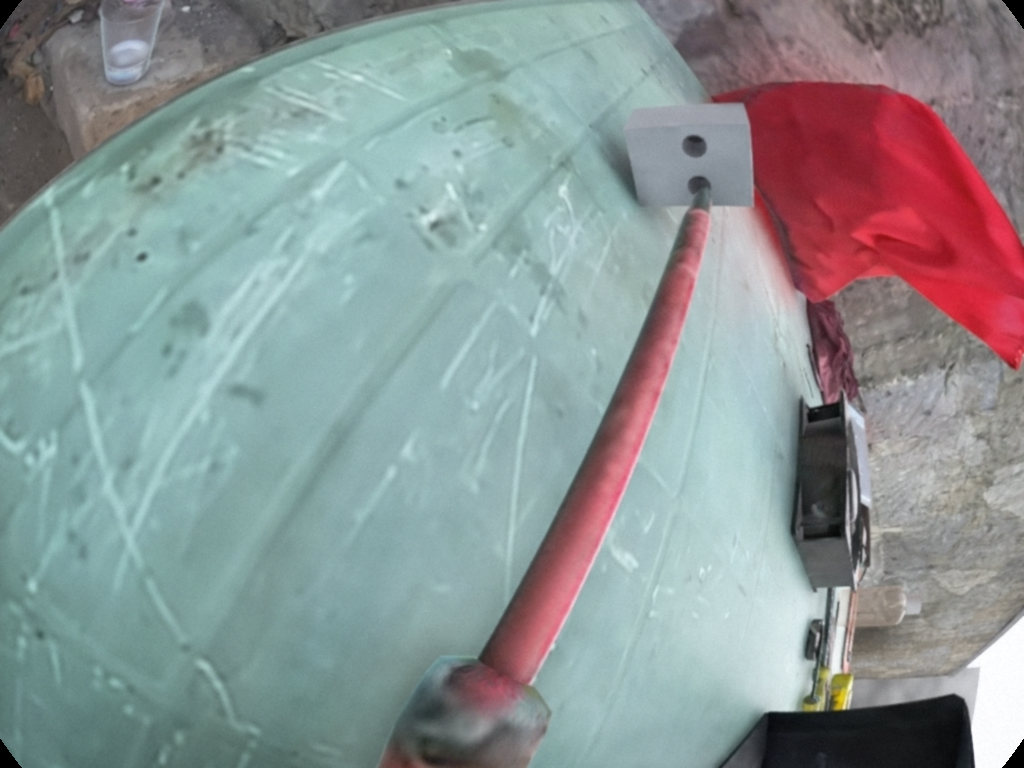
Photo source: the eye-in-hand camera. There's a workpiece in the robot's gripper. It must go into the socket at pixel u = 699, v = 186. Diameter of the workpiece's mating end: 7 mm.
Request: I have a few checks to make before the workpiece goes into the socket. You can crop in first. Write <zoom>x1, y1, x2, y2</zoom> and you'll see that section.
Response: <zoom>650, 100, 780, 230</zoom>
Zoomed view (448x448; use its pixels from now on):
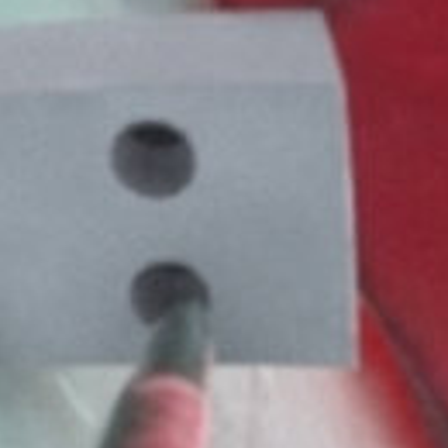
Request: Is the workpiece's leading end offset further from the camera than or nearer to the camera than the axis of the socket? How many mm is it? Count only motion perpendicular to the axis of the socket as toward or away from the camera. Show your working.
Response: Leading end at [191, 312], socket at [170, 298]
Gap along the axis ≈ 18.6 mm
Pushed straight in, it lands at [193, 237]
Its miss has a component of 63.5 px nearer to the camera
Scale that way ≈ 8.09 px/mm
Offset = 63.5 / 8.09 = 7.8 mm
So: 7.8 mm nearer
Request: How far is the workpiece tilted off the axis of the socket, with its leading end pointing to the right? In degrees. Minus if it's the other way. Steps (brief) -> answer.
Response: Leading end at [191, 312]
20 mm back along its center line: [164, 404]
If it were straight, that would be at [186, 413]
The difference has a component of 22.8 px to the left
At about 11.34 px/mm, that's 22.8 / 11.34 = 2.0 mm
Its tail end leans asin(2.0 / 20) = 6° that way, so its leading end points to the right
So: 6
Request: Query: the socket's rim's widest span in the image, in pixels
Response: 84
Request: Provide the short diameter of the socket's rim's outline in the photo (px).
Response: 71
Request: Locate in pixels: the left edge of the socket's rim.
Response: [128, 293]
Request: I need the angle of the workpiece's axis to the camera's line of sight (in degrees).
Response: 25
